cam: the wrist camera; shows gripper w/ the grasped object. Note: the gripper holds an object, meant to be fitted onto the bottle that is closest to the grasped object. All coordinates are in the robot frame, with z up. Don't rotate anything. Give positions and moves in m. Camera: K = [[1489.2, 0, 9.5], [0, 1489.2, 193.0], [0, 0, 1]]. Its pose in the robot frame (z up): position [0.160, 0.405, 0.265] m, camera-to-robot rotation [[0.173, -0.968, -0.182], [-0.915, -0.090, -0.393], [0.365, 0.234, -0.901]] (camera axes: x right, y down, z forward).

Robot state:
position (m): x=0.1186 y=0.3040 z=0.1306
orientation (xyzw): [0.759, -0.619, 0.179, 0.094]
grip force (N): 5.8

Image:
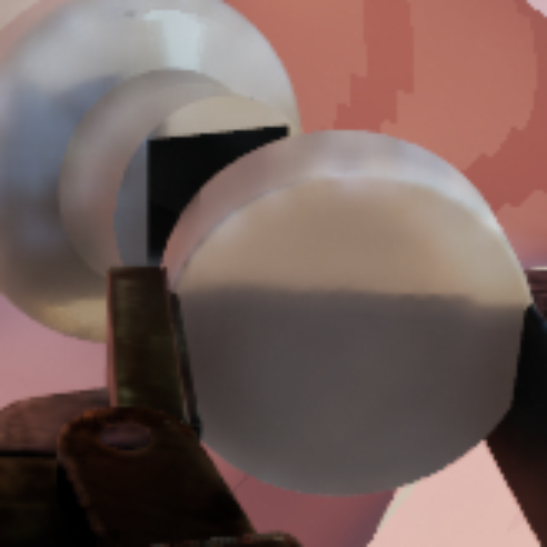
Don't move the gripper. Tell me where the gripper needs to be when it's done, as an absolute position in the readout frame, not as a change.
x=0.1186 y=0.3040 z=0.1306

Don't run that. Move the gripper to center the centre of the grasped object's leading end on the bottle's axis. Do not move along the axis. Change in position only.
x=0.0018 y=-0.0034 z=0.0000
